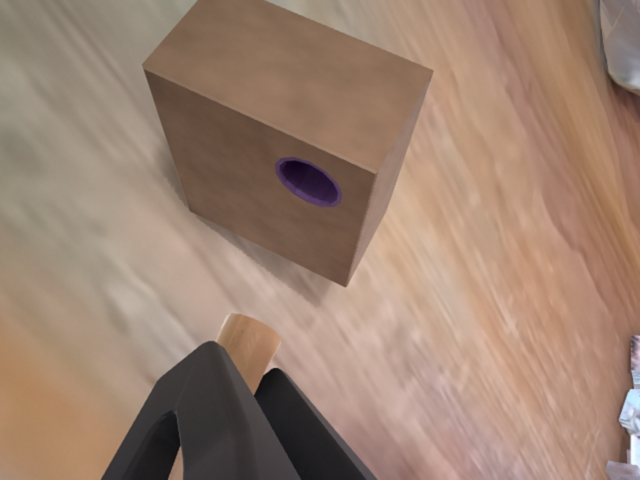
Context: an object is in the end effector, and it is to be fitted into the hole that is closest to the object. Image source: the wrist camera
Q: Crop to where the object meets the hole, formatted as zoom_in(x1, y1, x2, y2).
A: zoom_in(140, 70, 460, 390)
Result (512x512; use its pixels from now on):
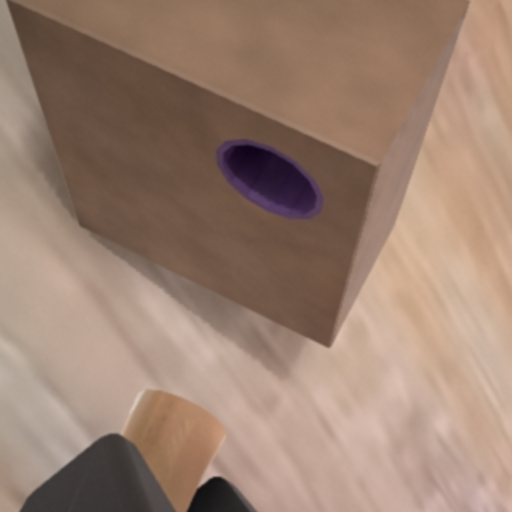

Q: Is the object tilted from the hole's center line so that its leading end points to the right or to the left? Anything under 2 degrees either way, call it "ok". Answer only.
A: left

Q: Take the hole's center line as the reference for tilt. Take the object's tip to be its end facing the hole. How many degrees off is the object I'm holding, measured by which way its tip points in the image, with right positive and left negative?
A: -3°

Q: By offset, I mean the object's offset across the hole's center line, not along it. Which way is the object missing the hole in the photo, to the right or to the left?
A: It's missing it to the right.

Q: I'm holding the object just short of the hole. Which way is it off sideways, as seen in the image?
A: Right.

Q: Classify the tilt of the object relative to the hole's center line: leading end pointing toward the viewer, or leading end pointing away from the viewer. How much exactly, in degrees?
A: 5 degrees away

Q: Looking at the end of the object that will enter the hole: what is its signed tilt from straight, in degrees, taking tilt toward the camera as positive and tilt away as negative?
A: -5°

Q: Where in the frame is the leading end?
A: (182, 415)

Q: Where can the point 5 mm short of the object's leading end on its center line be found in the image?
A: (164, 451)

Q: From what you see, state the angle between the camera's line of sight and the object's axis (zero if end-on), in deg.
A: 72

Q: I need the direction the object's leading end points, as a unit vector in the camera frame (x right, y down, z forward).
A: [0.38, -0.79, 0.48]

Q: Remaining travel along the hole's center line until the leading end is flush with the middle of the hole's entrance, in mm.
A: 34 mm

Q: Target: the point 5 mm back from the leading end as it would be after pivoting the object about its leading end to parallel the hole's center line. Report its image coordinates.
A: (161, 450)

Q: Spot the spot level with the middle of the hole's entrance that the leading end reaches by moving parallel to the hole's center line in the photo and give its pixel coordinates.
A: (306, 201)
